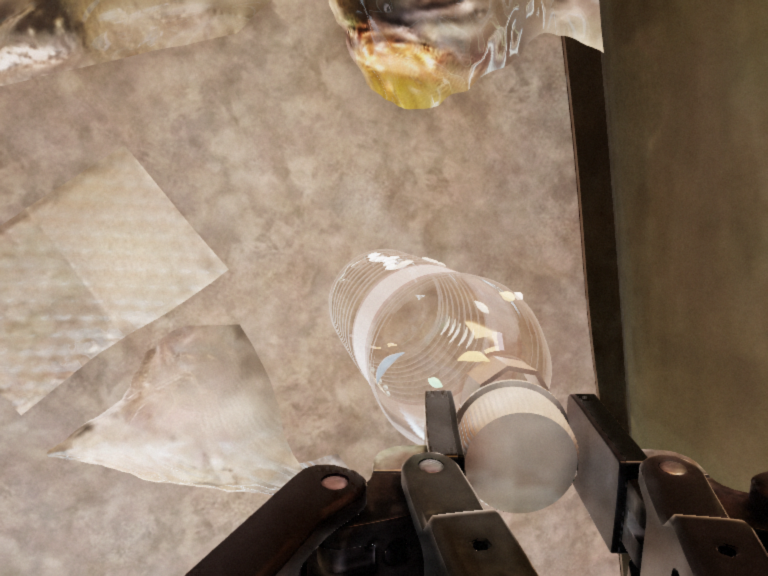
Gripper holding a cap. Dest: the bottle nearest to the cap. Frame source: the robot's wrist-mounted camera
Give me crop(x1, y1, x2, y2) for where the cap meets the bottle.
crop(330, 310, 580, 560)
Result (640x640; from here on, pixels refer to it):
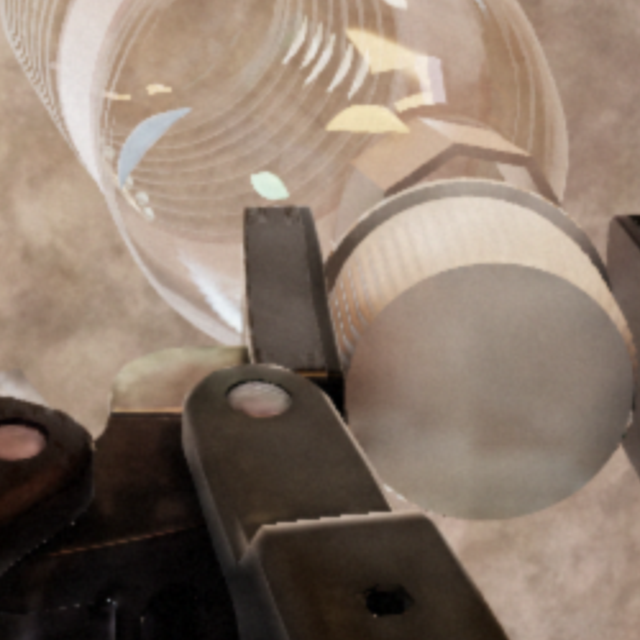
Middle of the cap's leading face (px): (460, 316)
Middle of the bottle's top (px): (469, 248)
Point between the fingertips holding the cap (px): (456, 299)
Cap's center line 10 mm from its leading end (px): (478, 364)
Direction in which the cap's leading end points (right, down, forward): [0.02, -0.24, 0.97]
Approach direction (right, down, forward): [-0.20, -0.13, 0.97]
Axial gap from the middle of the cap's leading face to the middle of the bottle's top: 12 mm
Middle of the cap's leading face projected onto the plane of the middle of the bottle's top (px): (416, 275)
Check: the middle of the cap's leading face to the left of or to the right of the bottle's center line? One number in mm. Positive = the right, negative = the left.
-6
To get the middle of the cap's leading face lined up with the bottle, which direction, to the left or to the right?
Right
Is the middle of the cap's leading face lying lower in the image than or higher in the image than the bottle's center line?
Lower
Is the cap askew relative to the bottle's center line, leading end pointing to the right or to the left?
Right
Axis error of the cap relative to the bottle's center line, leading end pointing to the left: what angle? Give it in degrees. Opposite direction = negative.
-13
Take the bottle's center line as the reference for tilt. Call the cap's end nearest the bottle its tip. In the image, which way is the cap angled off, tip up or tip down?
Tip up
